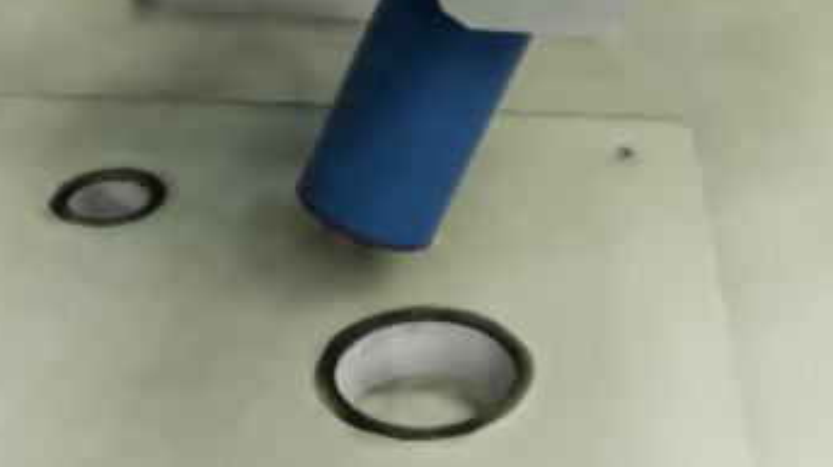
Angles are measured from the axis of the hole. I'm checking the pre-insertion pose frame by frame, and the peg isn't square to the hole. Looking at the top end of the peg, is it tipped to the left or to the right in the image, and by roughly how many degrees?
To the right, about 24°

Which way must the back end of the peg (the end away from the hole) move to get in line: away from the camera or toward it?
Toward it

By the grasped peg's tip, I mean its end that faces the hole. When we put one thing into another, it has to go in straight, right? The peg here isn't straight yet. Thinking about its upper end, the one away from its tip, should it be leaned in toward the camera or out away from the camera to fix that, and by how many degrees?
In toward the camera, 8 degrees.

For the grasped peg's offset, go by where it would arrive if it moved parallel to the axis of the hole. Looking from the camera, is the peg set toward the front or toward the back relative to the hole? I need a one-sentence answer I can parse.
It is set toward the back.

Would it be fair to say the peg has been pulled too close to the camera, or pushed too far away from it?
pushed

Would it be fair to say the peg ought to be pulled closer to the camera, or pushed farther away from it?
pulled

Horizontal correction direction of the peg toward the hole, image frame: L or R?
R

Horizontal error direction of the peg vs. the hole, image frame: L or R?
L

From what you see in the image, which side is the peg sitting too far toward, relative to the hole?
The left
